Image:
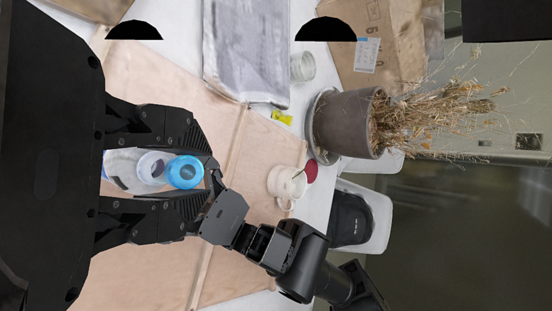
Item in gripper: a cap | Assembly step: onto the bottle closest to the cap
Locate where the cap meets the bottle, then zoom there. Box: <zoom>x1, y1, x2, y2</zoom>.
<zoom>130, 130, 230, 230</zoom>
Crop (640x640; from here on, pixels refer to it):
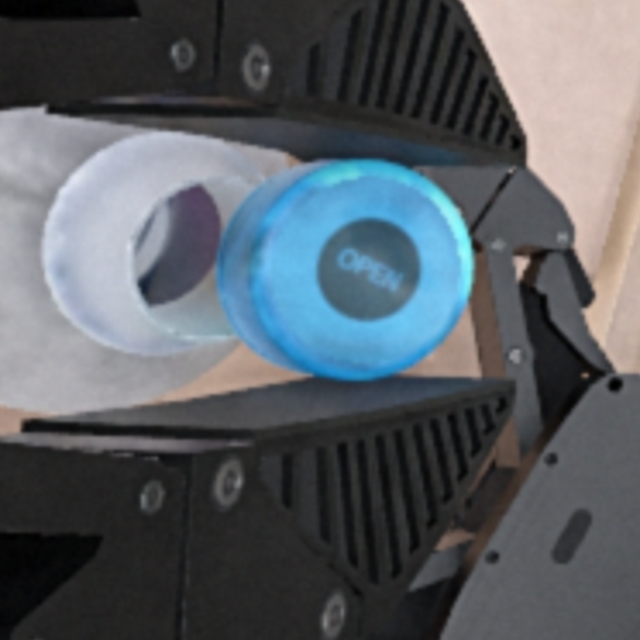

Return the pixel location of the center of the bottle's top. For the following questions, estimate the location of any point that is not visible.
(215, 257)

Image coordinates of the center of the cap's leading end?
(330, 267)

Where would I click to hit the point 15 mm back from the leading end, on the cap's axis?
(365, 269)

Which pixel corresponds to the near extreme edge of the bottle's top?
(125, 231)

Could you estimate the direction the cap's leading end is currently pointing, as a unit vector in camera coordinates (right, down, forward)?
[-0.64, 0.04, 0.76]

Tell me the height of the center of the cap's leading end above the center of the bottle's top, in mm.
8 mm

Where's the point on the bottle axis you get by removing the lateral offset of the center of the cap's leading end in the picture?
(238, 264)

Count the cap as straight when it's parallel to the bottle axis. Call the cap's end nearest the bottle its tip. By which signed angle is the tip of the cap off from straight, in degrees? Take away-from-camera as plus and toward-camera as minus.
+11.2°

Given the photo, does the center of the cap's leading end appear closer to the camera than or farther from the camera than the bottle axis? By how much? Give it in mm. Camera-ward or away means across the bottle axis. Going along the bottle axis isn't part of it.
farther, 13 mm

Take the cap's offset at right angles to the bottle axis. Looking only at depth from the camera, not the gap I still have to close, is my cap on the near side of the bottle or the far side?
It's on the far side.
